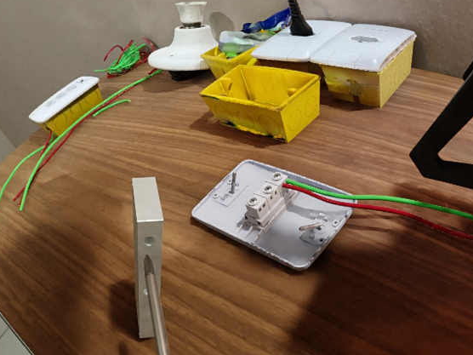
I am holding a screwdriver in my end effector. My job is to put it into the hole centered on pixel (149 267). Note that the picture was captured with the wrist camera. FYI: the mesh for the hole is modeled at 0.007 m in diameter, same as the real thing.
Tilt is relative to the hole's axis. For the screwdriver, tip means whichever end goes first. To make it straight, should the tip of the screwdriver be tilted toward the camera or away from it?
The tip should be tilted 7.5° away from the camera.
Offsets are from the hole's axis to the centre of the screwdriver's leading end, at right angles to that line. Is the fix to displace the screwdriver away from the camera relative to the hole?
Yes
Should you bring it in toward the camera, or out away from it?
Out away from it
